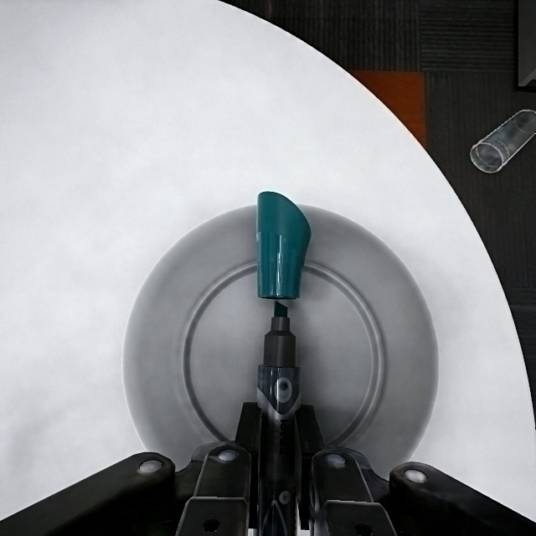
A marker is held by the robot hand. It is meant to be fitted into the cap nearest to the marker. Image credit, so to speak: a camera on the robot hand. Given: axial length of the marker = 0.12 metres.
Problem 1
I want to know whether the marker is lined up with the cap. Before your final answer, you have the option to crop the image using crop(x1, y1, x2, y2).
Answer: crop(240, 270, 340, 370)
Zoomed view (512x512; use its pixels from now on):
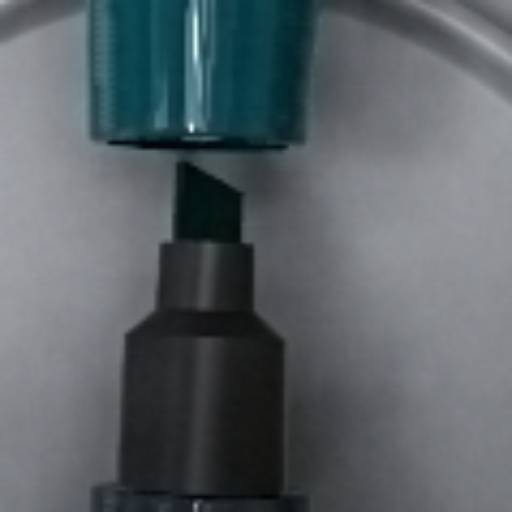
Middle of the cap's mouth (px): (197, 144)
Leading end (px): (198, 162)
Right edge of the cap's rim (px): (289, 147)
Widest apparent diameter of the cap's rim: 183 px
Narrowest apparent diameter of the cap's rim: 12 px
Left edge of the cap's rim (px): (105, 142)
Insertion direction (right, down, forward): [0.03, -0.99, 0.14]
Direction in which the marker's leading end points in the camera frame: [0.03, -0.98, 0.19]
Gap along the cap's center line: 1.2 mm
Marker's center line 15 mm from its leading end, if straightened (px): (193, 361)
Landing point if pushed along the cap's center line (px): (199, 147)
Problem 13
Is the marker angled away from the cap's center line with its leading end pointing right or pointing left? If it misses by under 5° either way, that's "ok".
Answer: ok
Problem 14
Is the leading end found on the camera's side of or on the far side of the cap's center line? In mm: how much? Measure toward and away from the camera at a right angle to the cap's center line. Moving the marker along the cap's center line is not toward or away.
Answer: Can't tell exactly from this view: probably between 5.0 mm to the camera's side and 17.0 mm to the far side. I'd look again from closer, or from another side.
